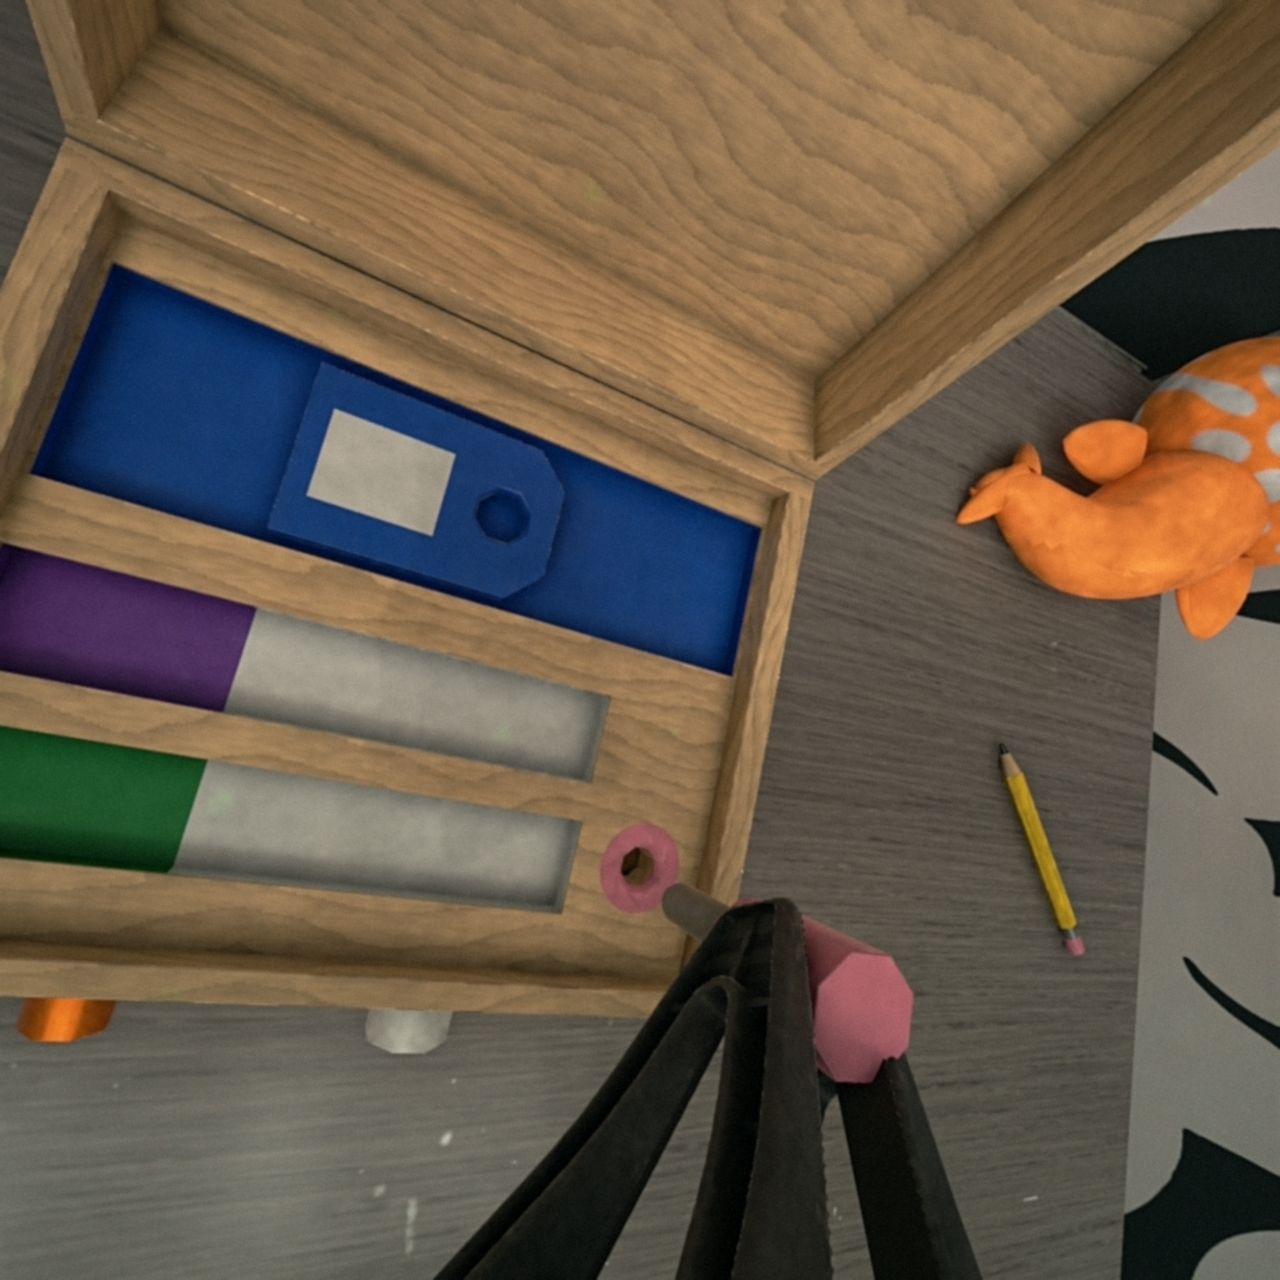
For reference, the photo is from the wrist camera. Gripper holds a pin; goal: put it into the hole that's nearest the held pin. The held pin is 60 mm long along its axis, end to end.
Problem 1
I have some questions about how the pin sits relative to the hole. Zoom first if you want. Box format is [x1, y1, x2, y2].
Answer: [570, 790, 770, 990]
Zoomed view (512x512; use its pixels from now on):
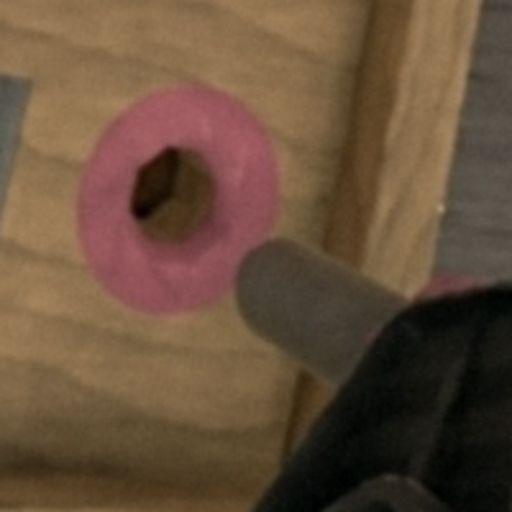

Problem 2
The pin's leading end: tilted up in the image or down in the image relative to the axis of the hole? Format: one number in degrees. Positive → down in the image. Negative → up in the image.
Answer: 4

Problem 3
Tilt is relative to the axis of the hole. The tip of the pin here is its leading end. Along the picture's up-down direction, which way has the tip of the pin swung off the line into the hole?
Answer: Downward

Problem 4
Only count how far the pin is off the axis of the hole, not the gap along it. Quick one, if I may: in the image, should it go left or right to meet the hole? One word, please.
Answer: right

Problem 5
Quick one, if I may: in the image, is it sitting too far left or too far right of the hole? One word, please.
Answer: left

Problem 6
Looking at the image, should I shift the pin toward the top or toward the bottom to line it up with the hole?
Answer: Shift it toward the bottom of the image.

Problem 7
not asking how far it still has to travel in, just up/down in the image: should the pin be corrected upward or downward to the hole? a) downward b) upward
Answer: a
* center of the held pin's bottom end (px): [261, 276]
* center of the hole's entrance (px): [180, 199]
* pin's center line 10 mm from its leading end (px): [313, 308]
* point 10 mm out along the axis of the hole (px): [226, 228]
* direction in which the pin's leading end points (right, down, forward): [-0.35, 0.13, 0.93]
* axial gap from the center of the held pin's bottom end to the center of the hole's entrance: 26.1 mm
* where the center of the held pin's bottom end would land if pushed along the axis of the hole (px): [136, 193]
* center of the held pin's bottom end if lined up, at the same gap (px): [311, 282]
